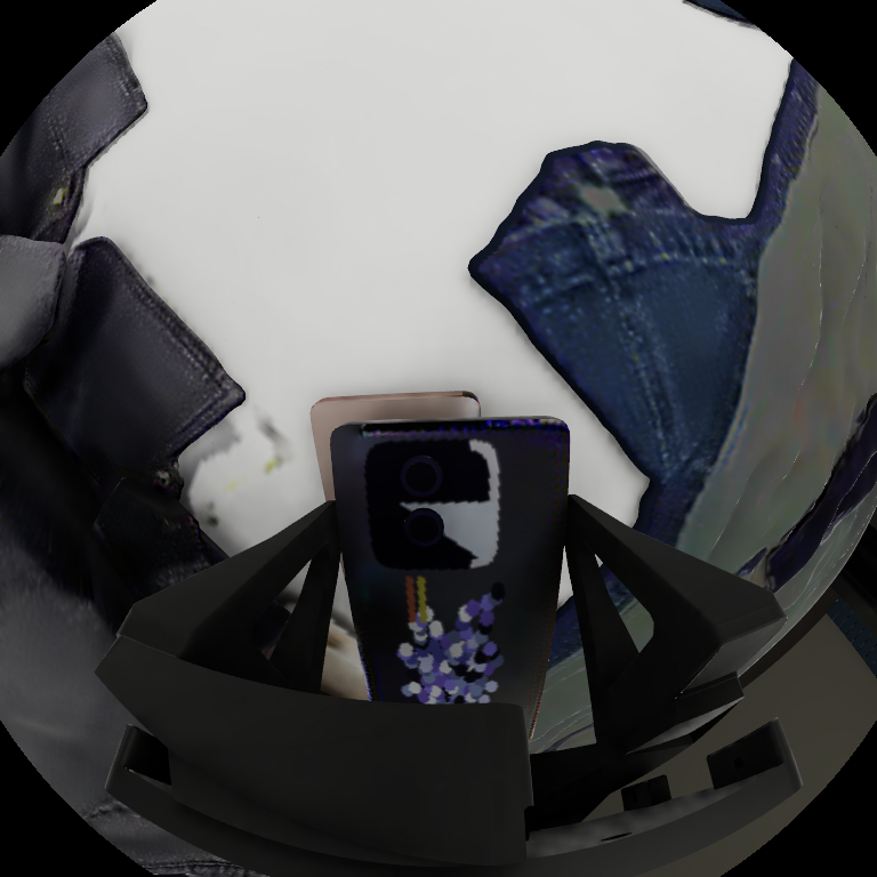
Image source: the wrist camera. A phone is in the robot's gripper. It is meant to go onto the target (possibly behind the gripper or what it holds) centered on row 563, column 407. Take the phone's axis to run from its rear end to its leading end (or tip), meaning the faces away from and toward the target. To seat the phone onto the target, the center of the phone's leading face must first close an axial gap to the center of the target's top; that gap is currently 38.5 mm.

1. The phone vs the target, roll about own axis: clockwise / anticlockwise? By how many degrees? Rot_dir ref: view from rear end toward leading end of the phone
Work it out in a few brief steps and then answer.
Across its leading end, its midline runs from (359, 621) to (549, 618)
Matched to the target, that would run from (359, 622) to (549, 617)
So it's rolled about 0°
=> 0 degrees
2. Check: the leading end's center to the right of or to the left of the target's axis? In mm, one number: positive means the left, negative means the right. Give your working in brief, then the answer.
Leading end at (454, 624), target at (407, 563)
Gap along the axis ≈ 38.5 mm
Pushed straight on, it lands at (453, 562)
Its miss has a component of 46.2 px to the right
Scale that way ≈ 2.09 px/mm
Offset = 46.2 / 2.09 = 22.1 mm
=> -22.1
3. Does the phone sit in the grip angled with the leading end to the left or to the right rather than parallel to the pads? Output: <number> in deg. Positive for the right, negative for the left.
0
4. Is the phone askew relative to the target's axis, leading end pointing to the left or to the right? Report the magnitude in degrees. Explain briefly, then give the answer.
Leading end at (454, 624)
10 mm back along its center line: (454, 640)
If it were straight, that would be at (454, 643)
The difference has a component of 0.5 px to the left
At about 2.68 px/mm, that's 0.5 / 2.68 = 0.2 mm
Its rear end leans asin(0.2 / 10) = 1° that way, so its leading end points to the right
=> 1 degree right
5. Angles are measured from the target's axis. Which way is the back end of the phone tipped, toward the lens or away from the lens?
Toward the lens
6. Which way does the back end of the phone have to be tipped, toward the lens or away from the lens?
Away from the lens
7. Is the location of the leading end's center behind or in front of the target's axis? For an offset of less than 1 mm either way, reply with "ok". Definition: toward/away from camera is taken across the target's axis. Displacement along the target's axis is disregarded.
In front
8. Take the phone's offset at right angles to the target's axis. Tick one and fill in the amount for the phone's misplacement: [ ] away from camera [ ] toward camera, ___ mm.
Toward camera, 2.7 mm
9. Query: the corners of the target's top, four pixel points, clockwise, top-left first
(306, 403), (481, 395), (476, 656), (365, 654)
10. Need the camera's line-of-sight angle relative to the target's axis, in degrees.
42
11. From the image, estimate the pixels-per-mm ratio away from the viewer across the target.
1.5
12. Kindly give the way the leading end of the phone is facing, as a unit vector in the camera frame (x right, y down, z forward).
[0.03, -0.15, 0.99]
